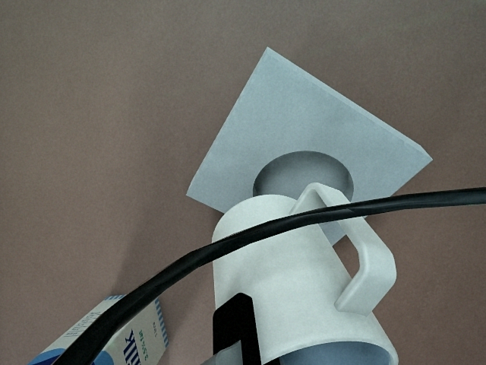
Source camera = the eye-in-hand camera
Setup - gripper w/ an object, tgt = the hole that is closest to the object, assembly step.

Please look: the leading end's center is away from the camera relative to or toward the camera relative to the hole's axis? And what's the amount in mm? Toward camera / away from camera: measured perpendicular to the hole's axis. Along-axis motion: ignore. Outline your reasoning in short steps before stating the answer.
Leading end at x=263, y=236, hole at x=301, y=194
Gap along the axis ≈ 32.9 mm
Pushed straight in, it lands at x=264, y=207
Its miss has a component of 12.3 px away from the camera
Scale that way ≈ 0.94 px/mm
Offset = 12.3 / 0.94 = 13.1 mm
So: away, 13.1 mm

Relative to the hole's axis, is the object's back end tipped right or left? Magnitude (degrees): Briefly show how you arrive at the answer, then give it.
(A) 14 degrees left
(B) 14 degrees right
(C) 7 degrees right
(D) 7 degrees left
Leading end at x=263, y=236
50 mm back along its center line: x=281, y=291
If it were straight, that would be at x=261, y=296
The difference has a component of 20.0 px right
At about 1.64 px/mm, that's 20.0 / 1.64 = 12.2 mm
Its back end leans asin(12.2 / 50) = 14° that way, so its leading end points left
So: B

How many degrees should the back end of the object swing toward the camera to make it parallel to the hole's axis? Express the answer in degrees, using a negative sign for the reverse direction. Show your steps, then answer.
If it were straight, the object would be seen about 46° from end-on
It's seen about 44° from end-on
Its back end leans 46 - 44 = 2° toward the camera, so its leading end points away from the camera
So: -2

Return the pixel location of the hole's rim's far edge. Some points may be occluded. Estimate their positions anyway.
x=301, y=229

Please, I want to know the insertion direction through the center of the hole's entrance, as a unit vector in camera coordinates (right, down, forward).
[0.09, -0.58, 0.81]

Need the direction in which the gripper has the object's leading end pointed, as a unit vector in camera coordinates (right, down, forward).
[-0.15, -0.51, 0.85]
